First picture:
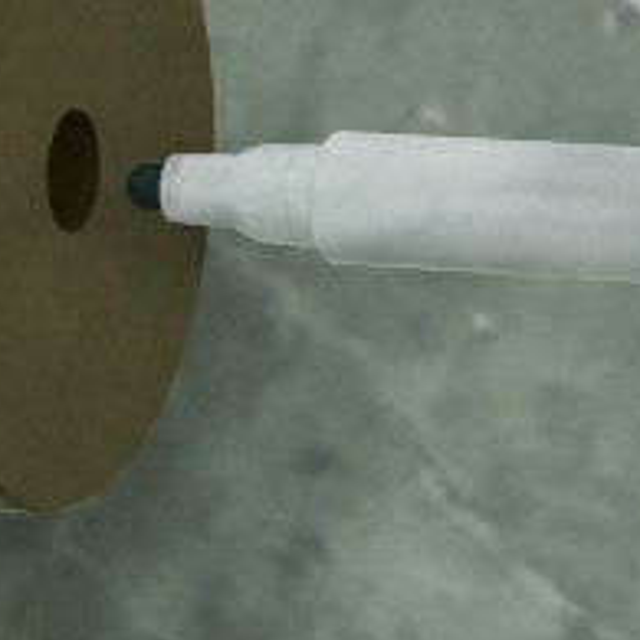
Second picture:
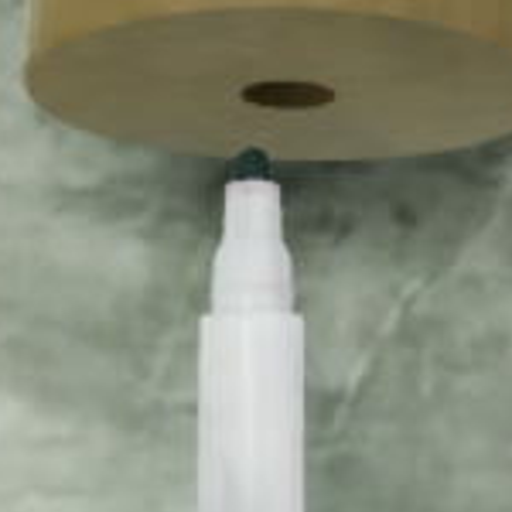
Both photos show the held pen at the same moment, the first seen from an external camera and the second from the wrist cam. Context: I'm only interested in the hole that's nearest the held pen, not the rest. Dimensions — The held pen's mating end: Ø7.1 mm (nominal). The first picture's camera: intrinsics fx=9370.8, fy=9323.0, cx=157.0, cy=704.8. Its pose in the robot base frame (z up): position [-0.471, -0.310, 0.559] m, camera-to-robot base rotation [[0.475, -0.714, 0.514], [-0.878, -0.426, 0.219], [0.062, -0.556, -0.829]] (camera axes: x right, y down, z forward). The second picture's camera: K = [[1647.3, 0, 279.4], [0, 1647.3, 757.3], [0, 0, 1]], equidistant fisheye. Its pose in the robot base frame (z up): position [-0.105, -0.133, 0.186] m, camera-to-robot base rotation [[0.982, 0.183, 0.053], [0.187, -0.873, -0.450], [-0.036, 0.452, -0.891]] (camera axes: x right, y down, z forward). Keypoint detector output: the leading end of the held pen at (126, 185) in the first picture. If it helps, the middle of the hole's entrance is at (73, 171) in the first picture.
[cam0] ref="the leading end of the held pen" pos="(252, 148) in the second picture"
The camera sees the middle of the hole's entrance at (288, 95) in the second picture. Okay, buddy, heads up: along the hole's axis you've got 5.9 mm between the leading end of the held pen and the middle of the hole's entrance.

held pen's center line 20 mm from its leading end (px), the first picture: (392, 200)
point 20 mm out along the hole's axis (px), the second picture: (283, 305)
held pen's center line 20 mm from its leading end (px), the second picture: (251, 365)
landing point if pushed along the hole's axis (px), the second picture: (254, 87)
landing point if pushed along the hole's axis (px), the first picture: (50, 181)

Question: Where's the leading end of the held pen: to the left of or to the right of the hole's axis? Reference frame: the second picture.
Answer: left

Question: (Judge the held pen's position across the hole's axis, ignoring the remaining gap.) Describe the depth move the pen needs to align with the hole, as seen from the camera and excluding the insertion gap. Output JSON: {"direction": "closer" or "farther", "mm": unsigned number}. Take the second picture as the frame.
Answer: {"direction": "farther", "mm": 2.2}

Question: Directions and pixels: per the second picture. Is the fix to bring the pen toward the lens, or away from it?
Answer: Away from the lens, 2.2 mm.

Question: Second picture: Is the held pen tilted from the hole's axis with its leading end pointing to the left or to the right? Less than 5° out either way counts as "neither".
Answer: neither

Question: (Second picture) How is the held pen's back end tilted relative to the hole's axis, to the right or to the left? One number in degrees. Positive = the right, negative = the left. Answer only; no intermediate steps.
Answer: 1.0
